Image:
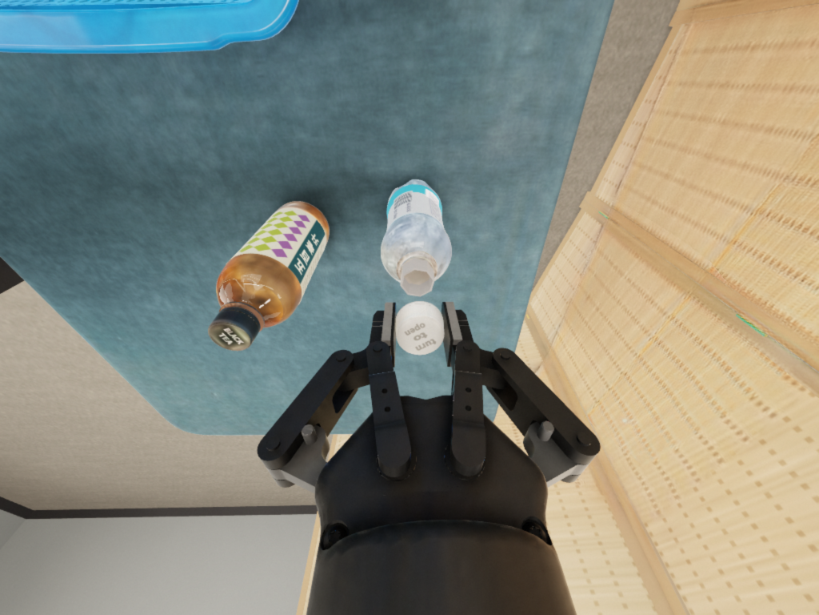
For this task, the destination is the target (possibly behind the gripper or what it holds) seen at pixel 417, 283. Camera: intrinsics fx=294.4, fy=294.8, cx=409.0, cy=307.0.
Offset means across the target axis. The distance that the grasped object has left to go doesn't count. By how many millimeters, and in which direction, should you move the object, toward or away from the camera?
5.6 mm toward the camera
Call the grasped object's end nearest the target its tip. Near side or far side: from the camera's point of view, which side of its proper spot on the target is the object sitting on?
Far side
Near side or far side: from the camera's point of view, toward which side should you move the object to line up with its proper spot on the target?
Near side
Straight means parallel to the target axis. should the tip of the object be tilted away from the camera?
no
